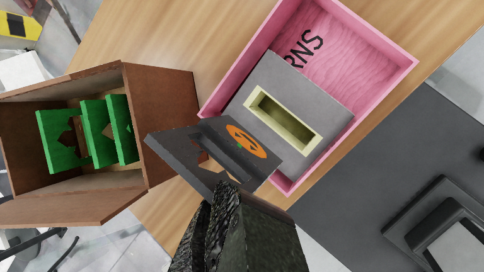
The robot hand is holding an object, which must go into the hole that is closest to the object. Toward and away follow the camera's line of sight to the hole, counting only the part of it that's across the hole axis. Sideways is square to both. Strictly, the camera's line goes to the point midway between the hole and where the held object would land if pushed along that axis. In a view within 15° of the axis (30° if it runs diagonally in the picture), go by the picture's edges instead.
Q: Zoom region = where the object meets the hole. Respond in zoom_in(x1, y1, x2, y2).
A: zoom_in(120, 0, 360, 240)
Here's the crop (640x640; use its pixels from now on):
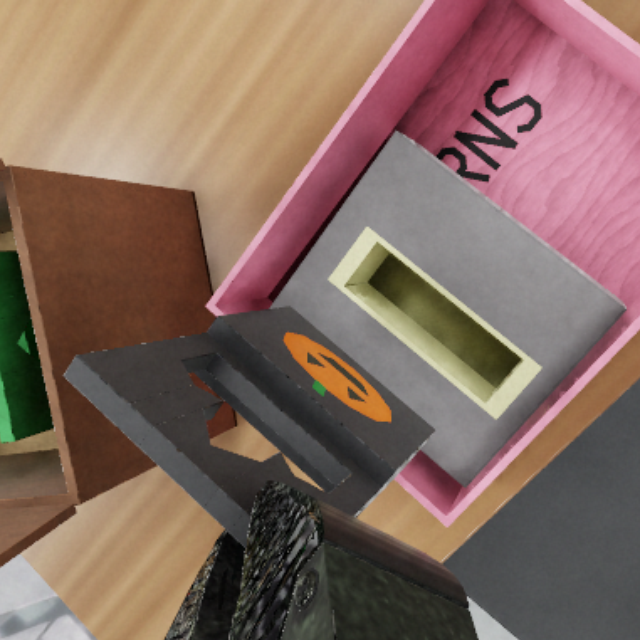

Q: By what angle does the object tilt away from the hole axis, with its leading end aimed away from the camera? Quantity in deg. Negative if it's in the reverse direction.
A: 0.0

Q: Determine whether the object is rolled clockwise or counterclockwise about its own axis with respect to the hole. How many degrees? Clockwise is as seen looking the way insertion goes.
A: 0.3 degrees counterclockwise

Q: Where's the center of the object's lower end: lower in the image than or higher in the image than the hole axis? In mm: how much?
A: 6.0 mm lower

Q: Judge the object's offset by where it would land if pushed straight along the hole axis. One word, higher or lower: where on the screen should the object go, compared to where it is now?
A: higher

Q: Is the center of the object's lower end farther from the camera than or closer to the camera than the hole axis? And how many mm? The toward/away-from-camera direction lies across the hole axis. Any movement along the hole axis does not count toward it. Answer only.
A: 29.5 mm farther

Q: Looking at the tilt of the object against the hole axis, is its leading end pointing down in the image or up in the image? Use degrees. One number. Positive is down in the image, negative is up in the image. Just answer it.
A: +1.3
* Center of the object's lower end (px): (345, 386)
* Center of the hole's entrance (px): (431, 322)
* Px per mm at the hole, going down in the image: 2.8

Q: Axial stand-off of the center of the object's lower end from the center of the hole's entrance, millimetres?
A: Unclear from nearly end-on: probably 6 to 34 mm. A side view would settle it.
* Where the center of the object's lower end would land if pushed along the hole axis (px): (368, 373)
